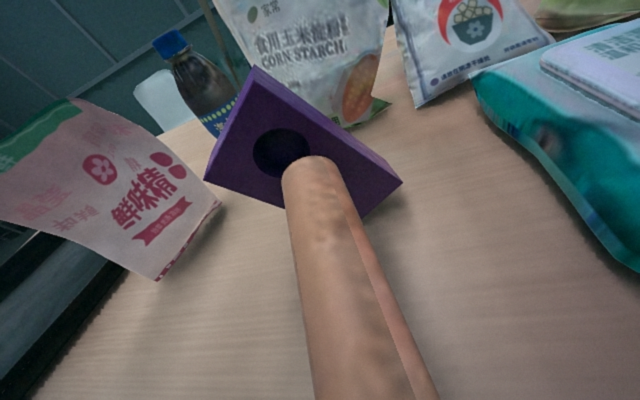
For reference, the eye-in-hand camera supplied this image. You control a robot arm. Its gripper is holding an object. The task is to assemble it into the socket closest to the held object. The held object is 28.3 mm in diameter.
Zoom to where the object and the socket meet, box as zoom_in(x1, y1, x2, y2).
zoom_in(60, 10, 450, 400)
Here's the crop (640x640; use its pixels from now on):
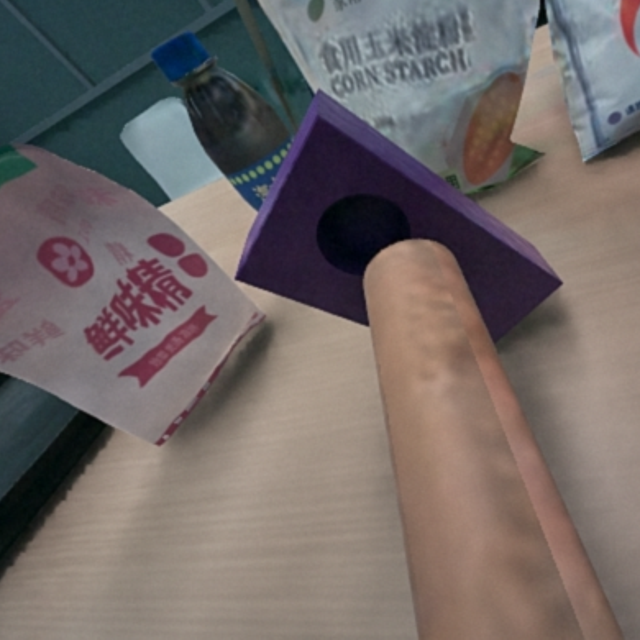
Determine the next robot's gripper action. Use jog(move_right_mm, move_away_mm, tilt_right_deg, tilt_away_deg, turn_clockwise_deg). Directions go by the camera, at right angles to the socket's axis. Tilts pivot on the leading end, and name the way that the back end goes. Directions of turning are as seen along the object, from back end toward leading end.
jog(-11.2, -5.0, -1, -4, 0)
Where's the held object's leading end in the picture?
[410, 276]
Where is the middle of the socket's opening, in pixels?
[365, 238]
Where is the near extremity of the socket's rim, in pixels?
[353, 194]
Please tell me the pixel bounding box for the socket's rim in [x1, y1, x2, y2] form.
[316, 193, 410, 275]
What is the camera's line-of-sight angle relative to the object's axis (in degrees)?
43.5
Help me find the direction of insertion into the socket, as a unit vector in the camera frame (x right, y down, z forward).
[-0.21, -0.68, 0.70]
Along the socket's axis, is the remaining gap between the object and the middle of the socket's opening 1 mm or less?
no
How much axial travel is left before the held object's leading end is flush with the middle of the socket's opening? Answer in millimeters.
17.8 mm
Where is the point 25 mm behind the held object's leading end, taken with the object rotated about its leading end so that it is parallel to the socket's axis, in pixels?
[429, 338]
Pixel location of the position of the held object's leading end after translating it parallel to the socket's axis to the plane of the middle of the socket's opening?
[401, 244]
